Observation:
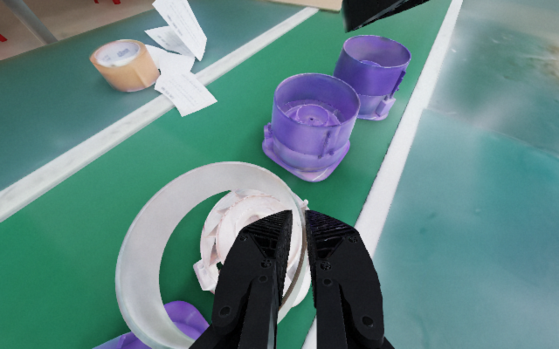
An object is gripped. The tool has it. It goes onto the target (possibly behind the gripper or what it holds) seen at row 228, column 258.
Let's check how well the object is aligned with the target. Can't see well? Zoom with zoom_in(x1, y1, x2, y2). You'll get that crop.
zoom_in(50, 59, 340, 349)
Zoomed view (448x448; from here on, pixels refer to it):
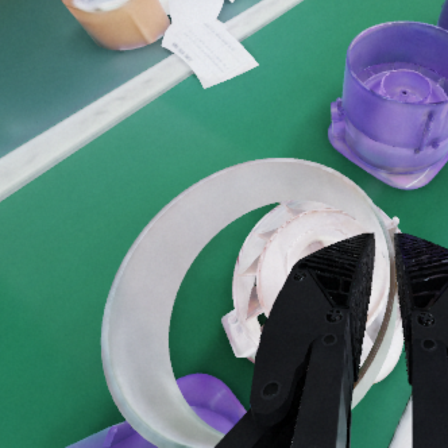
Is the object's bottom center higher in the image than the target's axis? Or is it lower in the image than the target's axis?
Lower
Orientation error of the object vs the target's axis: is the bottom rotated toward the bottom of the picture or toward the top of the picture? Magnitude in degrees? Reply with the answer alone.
Down, 4°
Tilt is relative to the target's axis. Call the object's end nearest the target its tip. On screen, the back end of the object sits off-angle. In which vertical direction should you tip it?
Down
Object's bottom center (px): (283, 294)
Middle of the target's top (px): (322, 261)
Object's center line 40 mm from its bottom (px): (261, 272)
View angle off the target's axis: 16°
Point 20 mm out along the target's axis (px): (319, 252)
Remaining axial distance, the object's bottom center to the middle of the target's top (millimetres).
Unclear from this far: about 0 to 20 mm. A closer look would help.
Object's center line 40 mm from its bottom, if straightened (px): (266, 278)
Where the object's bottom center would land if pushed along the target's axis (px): (288, 298)
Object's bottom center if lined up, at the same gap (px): (320, 253)
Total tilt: 6°
